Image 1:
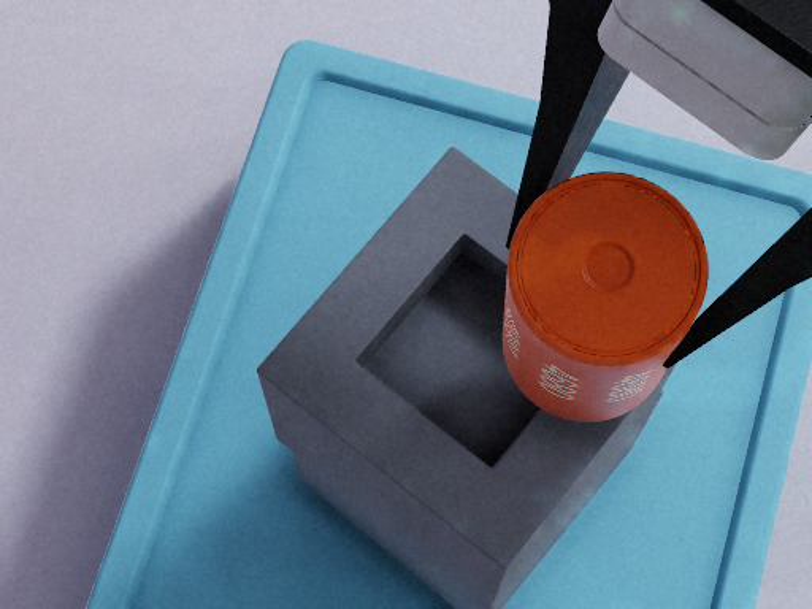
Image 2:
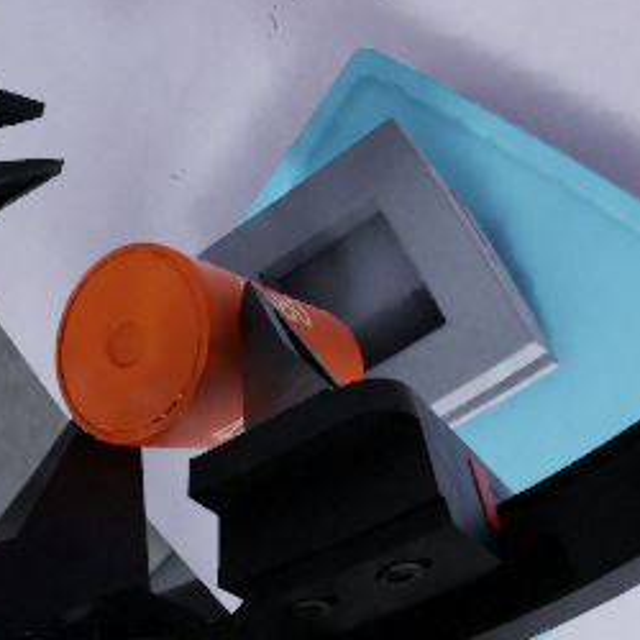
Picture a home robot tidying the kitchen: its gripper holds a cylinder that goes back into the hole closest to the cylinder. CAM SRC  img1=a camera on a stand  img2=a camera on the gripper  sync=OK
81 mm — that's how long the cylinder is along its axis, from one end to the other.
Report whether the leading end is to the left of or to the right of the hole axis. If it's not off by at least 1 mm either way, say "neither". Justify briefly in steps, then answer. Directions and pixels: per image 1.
Leading end at (585, 340), hole at (477, 347)
Gap along the axis ≈ 10.9 mm
Pushed straight in, it lands at (581, 351)
Its miss has a component of 101.5 px to the right
Scale that way ≈ 3.52 px/mm
Offset = 101.5 / 3.52 = 28.8 mm
Final answer: Right
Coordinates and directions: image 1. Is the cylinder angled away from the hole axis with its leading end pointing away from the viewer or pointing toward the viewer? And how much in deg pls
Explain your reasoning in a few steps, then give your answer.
Leading end at (585, 340)
50 mm back along its center line: (598, 297)
If it were straight, that would be at (607, 280)
The difference has a component of 18.2 px toward the viewer
At about 3.77 px/mm, that's 18.2 / 3.77 = 4.8 mm
Its rear end leans asin(4.8 / 50) = 6° that way, so its leading end points away from the viewer
Final answer: 6° away
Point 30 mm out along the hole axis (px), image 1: (482, 315)
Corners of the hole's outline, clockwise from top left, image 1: (463, 232), (600, 335), (492, 469), (353, 360)
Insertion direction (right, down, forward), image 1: [0.00, 0.32, 0.95]
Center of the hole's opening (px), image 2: (346, 297)
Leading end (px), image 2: (296, 378)
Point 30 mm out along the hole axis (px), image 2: (310, 284)
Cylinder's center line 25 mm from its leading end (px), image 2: (255, 370)
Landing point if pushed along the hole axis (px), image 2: (309, 379)
